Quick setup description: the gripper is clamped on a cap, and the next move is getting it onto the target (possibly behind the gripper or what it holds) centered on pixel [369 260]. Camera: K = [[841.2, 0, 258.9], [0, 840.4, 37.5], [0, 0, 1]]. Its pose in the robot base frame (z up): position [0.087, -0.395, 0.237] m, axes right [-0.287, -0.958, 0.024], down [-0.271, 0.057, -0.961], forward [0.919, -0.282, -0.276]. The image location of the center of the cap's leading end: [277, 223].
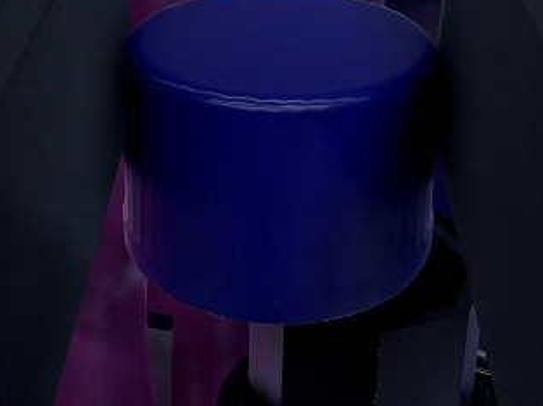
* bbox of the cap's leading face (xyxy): [124, 149, 431, 326]
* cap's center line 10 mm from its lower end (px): [278, 128]
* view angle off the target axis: 60°
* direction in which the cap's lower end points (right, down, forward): [-0.01, 0.93, 0.37]
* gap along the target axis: 0.5 cm

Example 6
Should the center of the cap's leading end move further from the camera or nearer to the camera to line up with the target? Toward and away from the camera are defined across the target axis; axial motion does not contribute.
further

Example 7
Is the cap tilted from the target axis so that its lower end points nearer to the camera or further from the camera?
further

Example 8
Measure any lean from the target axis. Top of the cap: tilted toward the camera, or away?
Toward

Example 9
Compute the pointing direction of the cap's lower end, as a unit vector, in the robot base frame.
[0.09, -0.04, -1.00]

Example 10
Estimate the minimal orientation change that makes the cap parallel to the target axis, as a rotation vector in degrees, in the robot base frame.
[3, 5, 0]

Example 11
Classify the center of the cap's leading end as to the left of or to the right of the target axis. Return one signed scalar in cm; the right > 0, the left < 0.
-0.9

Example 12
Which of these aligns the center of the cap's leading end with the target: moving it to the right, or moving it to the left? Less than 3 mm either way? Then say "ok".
right
